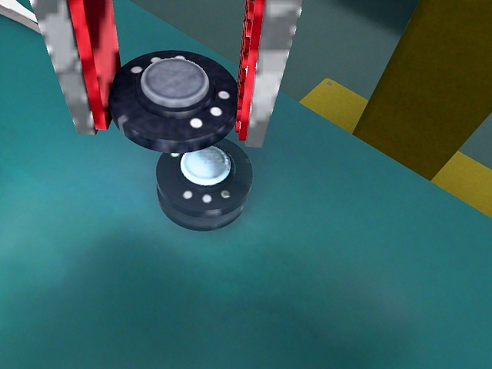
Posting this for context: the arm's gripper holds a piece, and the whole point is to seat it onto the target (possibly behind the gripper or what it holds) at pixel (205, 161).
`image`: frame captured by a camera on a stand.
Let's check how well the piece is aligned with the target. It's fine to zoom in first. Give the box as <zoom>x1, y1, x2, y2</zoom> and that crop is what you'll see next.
<zoom>60, 40, 280, 260</zoom>
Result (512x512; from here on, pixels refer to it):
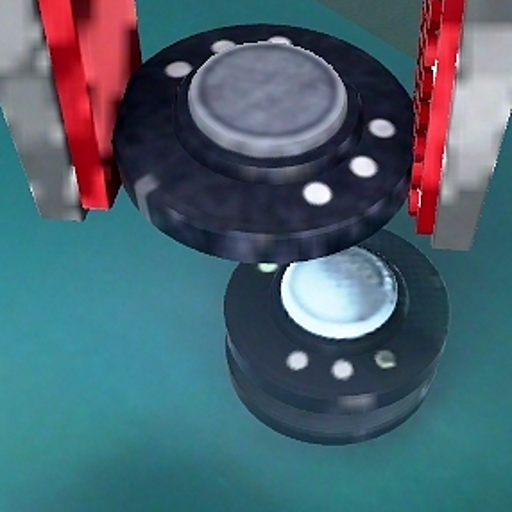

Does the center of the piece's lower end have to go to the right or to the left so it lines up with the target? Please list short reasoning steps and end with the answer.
Lower end at (271, 151), target at (340, 283)
Gap along the axis ≈ 30.1 mm
Pushed straight on, it lands at (278, 299)
Its miss has a component of 61.8 px to the left
Scale that way ≈ 6.56 px/mm
Offset = 61.8 / 6.56 = 9.4 mm
Answer: Right

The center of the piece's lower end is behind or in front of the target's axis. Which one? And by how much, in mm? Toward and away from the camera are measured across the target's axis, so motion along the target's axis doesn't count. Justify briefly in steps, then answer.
Lower end at (271, 151), target at (340, 283)
Gap along the axis ≈ 30.1 mm
Pushed straight on, it lands at (278, 299)
Its miss has a component of 16.4 px toward the viewer
Scale that way ≈ 5.13 px/mm
Offset = 16.4 / 5.13 = 3.2 mm
Answer: 3.2 mm in front

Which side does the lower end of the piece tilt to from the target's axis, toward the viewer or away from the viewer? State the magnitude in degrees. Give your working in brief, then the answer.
If it were straight, the piece would be seen about 47° from end-on
It's seen about 45° from end-on
Its top leans 47 - 45 = 2° toward the viewer, so its lower end points away from the viewer
Answer: 2° away

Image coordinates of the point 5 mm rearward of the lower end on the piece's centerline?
(270, 120)

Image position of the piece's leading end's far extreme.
(274, 55)

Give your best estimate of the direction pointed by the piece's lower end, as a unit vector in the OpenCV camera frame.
[-0.13, 0.55, 0.83]

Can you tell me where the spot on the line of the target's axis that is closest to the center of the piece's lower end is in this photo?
(346, 136)

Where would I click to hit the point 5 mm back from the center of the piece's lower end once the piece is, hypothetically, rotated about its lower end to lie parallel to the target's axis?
(269, 119)
